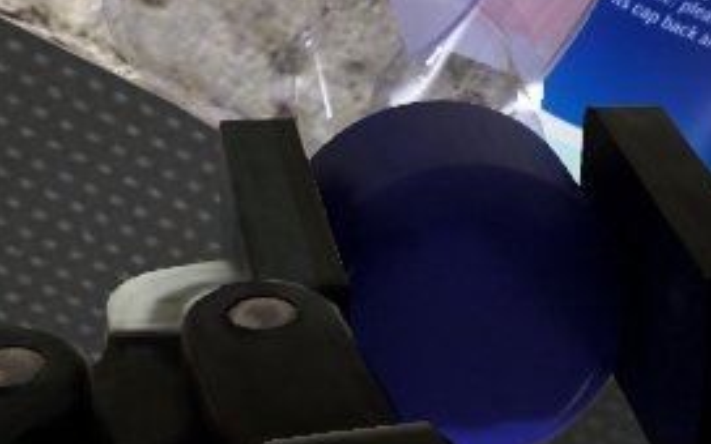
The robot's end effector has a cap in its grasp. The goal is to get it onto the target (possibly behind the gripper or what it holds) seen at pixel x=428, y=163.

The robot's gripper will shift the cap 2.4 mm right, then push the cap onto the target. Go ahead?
Not yet. Tilt the cap's back end 4 degrees left and 12 degrees away from the camera, pivoting on its leading end. Then make that move, and push it straight on.
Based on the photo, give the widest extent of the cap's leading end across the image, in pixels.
311
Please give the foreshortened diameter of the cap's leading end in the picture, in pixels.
275
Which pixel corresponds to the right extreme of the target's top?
(545, 129)
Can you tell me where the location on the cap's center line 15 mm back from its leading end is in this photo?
(459, 311)
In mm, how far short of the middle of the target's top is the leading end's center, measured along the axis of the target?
13.4 mm
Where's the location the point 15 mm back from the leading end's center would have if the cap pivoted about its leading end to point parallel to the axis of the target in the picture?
(458, 341)
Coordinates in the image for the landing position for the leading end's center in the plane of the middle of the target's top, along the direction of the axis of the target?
(405, 167)
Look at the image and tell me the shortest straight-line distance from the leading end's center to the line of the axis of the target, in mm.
2.5
